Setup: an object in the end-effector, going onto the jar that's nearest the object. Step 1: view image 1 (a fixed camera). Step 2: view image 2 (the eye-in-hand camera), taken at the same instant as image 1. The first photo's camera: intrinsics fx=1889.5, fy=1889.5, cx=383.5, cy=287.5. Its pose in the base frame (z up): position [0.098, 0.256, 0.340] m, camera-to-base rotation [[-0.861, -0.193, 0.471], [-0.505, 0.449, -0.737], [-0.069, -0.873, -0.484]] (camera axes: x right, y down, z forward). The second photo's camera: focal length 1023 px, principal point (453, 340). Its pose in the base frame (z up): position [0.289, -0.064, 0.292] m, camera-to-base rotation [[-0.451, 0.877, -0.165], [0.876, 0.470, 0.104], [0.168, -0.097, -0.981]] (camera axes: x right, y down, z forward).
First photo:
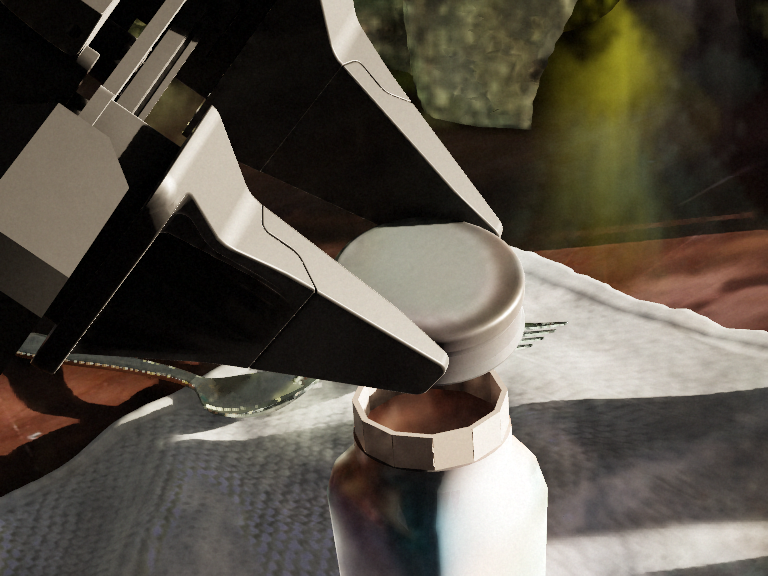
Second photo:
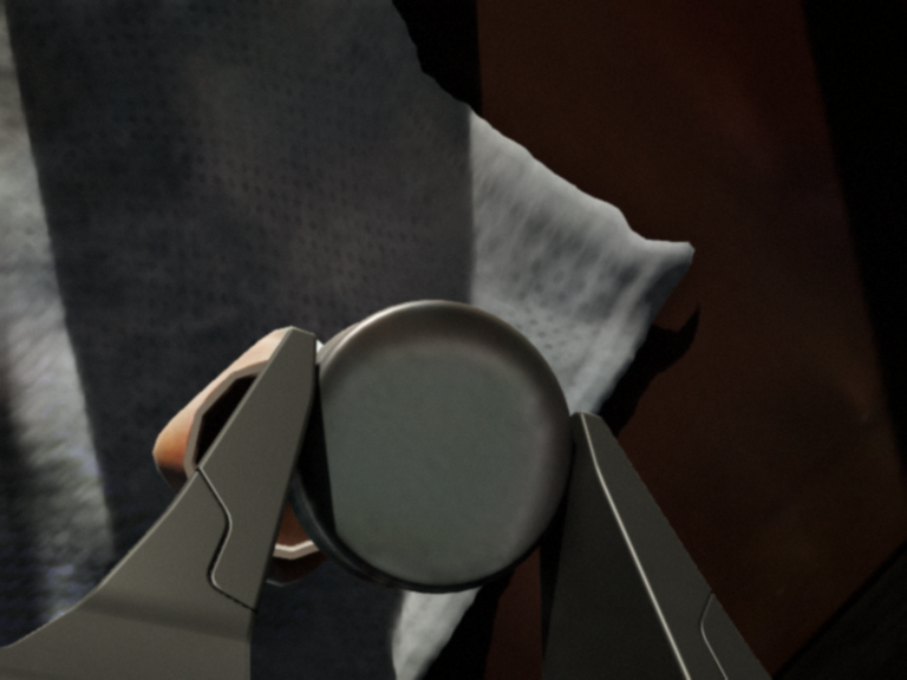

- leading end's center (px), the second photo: (415, 448)
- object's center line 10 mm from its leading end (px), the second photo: (437, 444)
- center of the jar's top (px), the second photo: (287, 456)

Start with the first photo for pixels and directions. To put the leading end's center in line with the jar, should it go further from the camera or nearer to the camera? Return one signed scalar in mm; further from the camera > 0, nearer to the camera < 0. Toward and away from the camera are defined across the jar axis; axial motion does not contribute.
19

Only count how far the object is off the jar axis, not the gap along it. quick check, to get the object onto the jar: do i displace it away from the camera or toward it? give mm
away from the camera, 19 mm

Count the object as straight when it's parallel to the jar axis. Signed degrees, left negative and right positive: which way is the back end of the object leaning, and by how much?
+3°
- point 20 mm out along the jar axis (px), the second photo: (288, 458)
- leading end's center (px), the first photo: (426, 321)
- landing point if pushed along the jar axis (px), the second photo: (393, 447)

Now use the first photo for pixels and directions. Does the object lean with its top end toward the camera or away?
toward
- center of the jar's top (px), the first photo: (429, 394)
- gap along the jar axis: 31 mm
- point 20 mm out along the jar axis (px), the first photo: (424, 320)
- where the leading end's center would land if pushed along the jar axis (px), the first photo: (434, 440)
